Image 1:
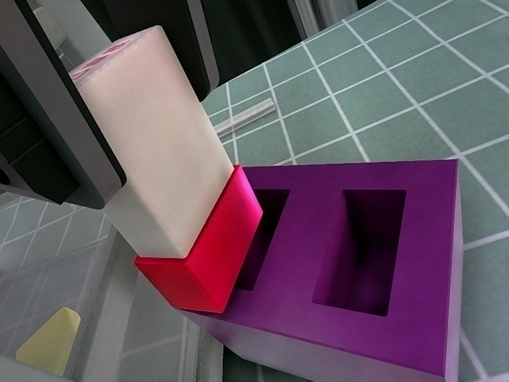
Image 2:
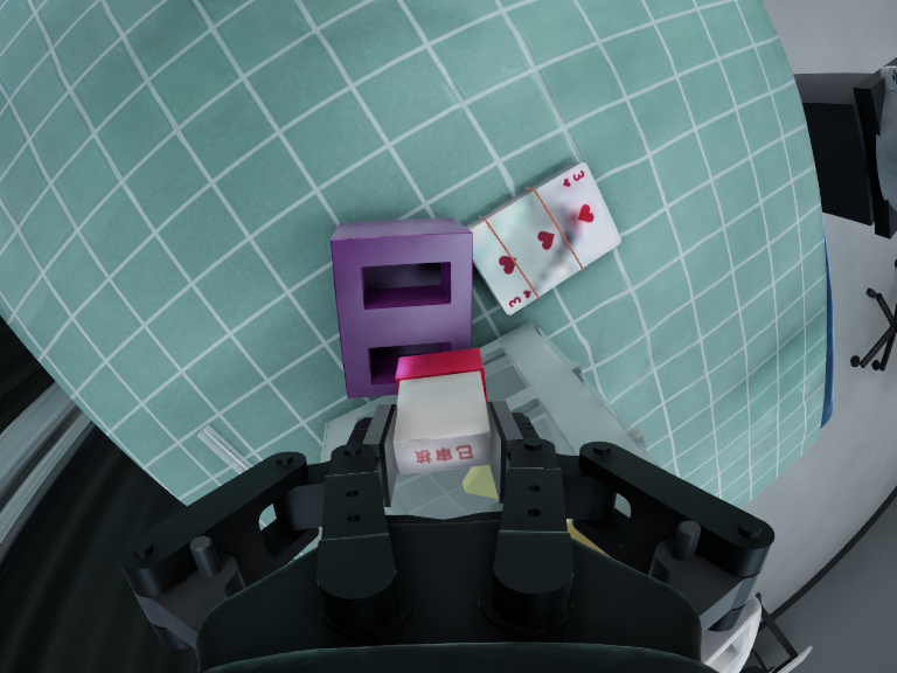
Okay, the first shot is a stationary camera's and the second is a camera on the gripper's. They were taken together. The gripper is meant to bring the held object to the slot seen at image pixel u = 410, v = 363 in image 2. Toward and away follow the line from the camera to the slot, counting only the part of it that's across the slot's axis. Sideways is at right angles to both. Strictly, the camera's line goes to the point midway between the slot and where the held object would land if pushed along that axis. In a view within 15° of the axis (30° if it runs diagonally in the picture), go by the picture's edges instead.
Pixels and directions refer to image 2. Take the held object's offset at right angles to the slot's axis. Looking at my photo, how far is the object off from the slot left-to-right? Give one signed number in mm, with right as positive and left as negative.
+13.4 mm
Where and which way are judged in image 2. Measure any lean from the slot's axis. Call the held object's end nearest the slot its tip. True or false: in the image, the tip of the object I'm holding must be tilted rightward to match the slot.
False
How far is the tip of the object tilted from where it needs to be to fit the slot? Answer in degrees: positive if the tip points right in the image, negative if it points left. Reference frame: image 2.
+8°
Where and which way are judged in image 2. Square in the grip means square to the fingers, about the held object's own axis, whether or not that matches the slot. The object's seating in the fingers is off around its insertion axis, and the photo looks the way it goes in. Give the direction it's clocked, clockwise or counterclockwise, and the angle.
counterclockwise, 6°
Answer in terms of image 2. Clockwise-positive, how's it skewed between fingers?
-6°
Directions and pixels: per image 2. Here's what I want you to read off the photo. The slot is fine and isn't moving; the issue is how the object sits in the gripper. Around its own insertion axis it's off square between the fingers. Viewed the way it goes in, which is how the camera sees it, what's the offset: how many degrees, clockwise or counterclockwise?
6 degrees counterclockwise
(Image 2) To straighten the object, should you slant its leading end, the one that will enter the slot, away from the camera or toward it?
toward
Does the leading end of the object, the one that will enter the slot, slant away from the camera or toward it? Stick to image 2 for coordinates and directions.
away
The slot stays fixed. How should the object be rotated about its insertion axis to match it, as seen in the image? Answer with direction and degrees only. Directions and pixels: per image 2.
clockwise 7 degrees
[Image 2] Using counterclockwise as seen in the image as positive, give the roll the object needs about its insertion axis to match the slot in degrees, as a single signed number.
-7
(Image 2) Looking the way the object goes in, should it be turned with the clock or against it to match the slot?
With it
